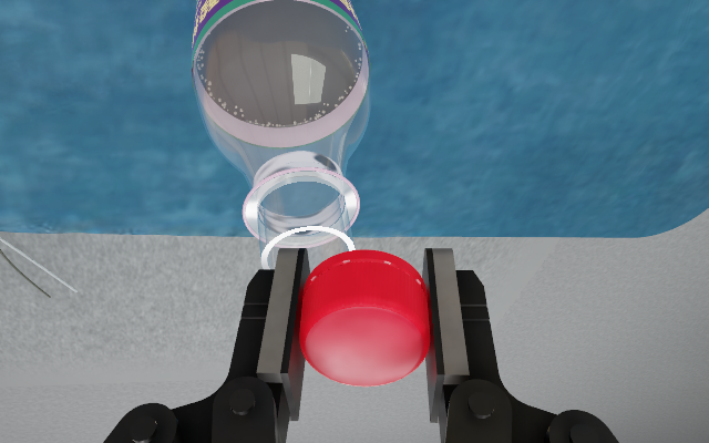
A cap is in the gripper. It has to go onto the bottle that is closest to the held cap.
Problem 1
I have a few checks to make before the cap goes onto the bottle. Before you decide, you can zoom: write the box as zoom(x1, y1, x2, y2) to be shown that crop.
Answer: zoom(120, 93, 470, 443)
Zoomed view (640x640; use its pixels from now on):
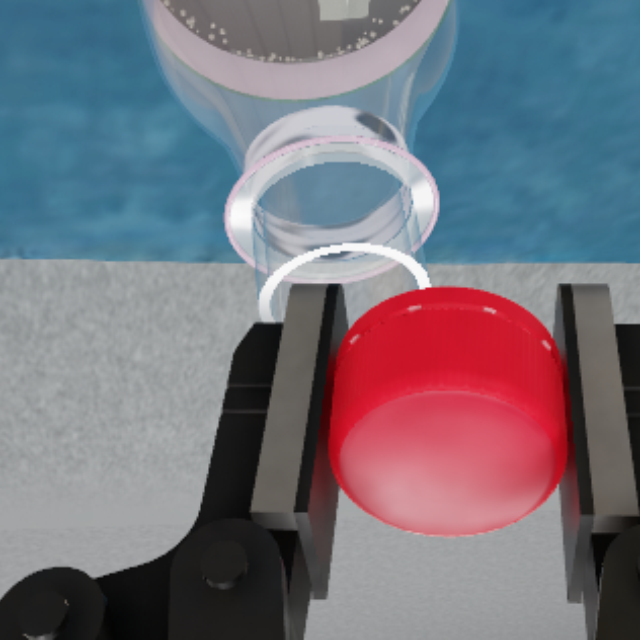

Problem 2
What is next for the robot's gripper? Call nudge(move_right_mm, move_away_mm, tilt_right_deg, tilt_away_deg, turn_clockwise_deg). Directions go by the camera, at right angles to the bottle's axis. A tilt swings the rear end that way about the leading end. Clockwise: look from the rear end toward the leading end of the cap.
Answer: nudge(-12.5, -1.1, 9, 13, 0)
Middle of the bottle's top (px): (345, 300)
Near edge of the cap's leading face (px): (441, 285)
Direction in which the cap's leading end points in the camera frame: [0.02, -0.60, 0.80]
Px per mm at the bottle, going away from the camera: 4.3
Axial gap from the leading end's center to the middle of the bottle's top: 14.4 mm
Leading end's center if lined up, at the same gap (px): (357, 384)
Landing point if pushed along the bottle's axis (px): (431, 290)
